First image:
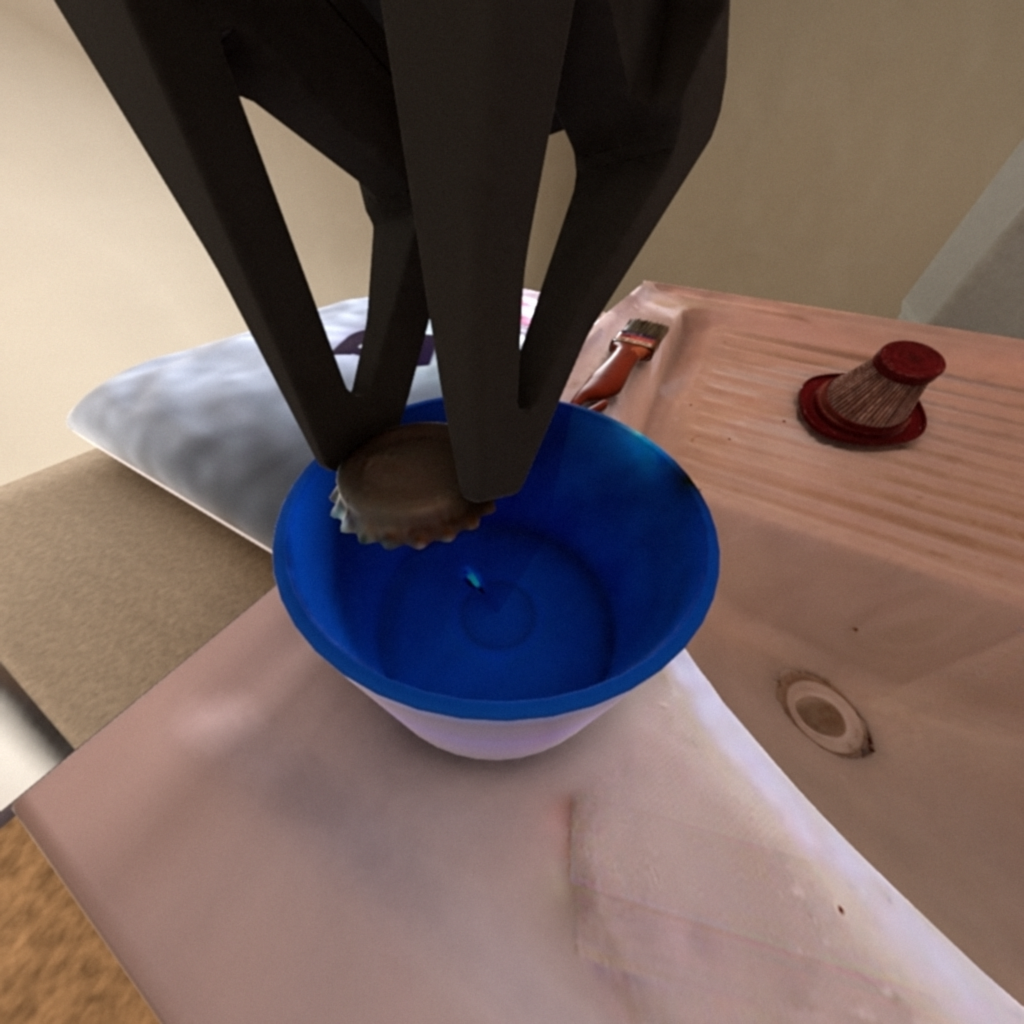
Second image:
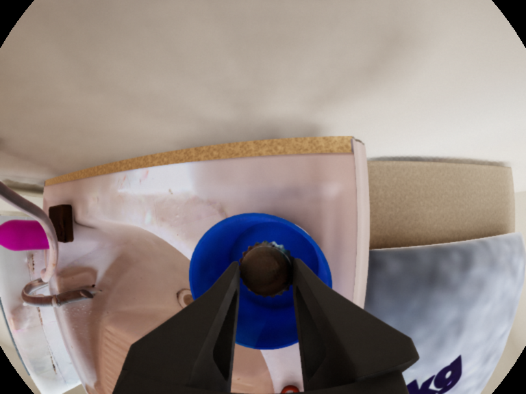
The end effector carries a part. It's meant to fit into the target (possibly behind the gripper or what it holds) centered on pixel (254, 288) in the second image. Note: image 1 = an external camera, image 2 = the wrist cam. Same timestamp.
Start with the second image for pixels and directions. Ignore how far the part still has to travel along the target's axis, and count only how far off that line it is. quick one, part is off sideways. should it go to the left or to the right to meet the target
to the left

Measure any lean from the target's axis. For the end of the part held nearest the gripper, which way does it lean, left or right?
right

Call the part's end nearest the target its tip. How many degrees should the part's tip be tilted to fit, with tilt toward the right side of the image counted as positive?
2.5°

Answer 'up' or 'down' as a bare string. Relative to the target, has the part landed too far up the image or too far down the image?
up
